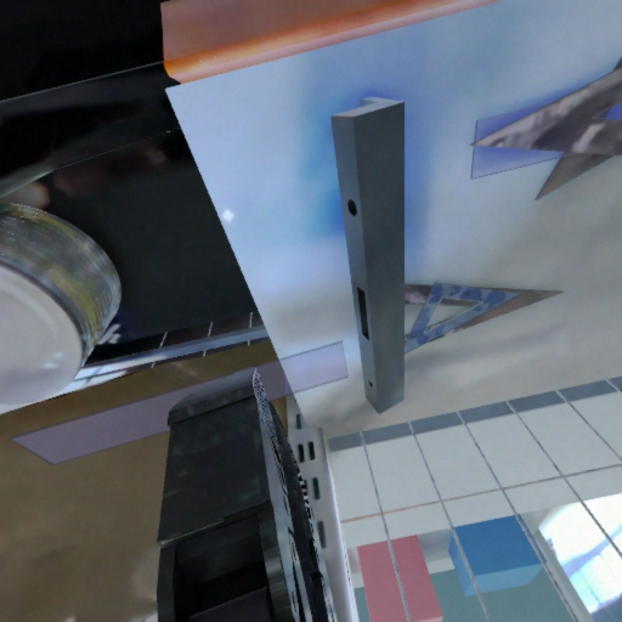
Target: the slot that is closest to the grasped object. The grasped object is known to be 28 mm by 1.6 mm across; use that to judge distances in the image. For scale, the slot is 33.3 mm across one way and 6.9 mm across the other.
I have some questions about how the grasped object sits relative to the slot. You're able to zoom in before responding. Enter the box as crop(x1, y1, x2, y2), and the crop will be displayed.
crop(230, 250, 450, 470)
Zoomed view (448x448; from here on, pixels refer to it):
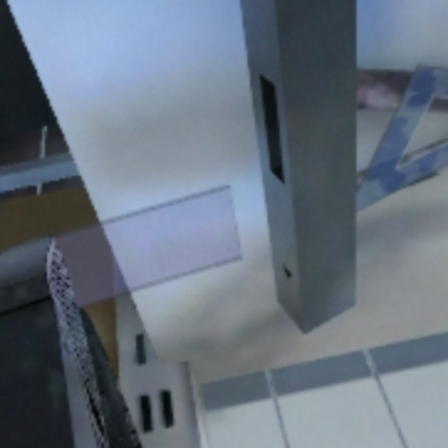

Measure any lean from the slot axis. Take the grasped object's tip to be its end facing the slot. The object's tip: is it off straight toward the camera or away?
Toward, by 10°.

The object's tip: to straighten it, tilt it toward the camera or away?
Away, by 10°.

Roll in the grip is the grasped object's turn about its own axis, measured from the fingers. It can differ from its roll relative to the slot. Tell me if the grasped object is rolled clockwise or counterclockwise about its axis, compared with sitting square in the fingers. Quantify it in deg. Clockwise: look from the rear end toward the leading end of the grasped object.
Clockwise, 2°

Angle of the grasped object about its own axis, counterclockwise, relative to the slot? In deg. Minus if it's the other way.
-2

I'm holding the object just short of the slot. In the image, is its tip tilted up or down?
Down

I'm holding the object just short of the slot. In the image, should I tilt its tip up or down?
Up

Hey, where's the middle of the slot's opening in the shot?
[272, 131]

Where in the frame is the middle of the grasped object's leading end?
[235, 223]

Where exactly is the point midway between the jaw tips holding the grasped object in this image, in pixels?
[35, 275]

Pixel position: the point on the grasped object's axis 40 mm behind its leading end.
[82, 268]

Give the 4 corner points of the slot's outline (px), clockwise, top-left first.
[259, 73], [275, 85], [284, 184], [270, 170]

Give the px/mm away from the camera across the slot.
1.5

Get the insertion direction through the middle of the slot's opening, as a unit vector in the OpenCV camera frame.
[0.88, -0.40, 0.24]

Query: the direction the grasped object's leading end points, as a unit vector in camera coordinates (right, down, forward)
[0.96, -0.27, 0.05]

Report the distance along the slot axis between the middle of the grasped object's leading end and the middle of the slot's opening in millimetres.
19 mm

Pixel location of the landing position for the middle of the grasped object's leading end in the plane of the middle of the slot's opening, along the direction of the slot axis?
[299, 190]
